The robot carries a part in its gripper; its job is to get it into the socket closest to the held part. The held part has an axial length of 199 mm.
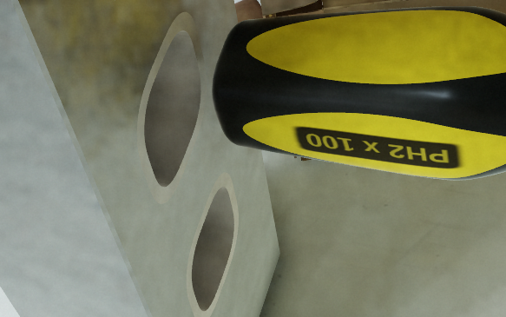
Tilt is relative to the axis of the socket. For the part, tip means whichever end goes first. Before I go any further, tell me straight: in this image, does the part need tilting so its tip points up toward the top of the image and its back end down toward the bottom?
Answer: Yes
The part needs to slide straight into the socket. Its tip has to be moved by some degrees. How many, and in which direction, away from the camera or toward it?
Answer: 5.0 degrees, toward the camera.
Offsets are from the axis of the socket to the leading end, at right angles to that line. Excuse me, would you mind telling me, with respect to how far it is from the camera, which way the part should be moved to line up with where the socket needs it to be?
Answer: Nearer the camera
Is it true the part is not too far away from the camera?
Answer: No
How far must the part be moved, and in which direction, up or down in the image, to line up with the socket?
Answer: 6.6 mm down
